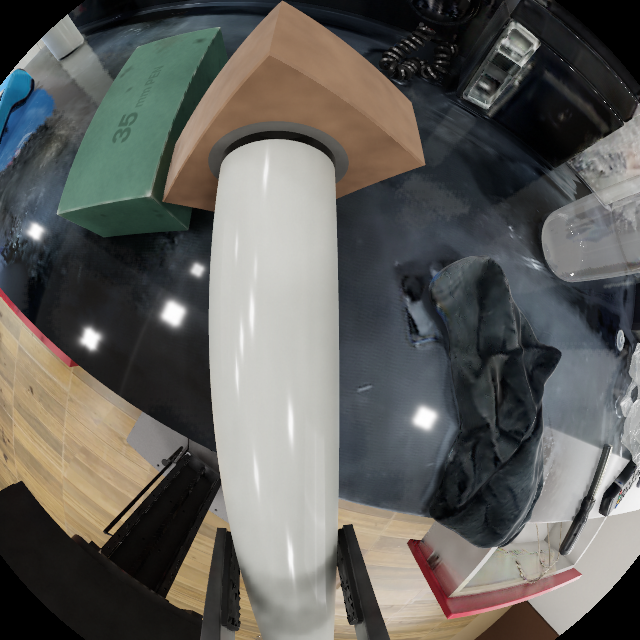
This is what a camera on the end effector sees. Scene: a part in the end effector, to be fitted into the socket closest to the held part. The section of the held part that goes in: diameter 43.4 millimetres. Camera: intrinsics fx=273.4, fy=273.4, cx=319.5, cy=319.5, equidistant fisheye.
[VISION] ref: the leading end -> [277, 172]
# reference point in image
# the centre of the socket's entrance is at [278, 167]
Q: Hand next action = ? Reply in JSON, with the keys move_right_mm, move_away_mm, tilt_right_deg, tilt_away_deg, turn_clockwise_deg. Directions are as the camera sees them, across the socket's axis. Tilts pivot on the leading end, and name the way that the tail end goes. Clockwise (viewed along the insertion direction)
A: {"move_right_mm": 0.1, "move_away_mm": -0.3, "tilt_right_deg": 0, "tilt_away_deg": 0, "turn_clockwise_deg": 0}
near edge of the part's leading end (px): [280, 137]
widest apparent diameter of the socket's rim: 115 px
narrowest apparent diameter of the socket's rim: 62 px
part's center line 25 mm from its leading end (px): [274, 231]
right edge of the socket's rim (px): [334, 171]
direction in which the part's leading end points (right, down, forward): [-0.01, -1.00, 0.03]
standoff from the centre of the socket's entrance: 2.3 mm
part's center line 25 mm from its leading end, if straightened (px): [274, 231]
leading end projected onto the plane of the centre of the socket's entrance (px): [277, 167]
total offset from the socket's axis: 0.3 mm
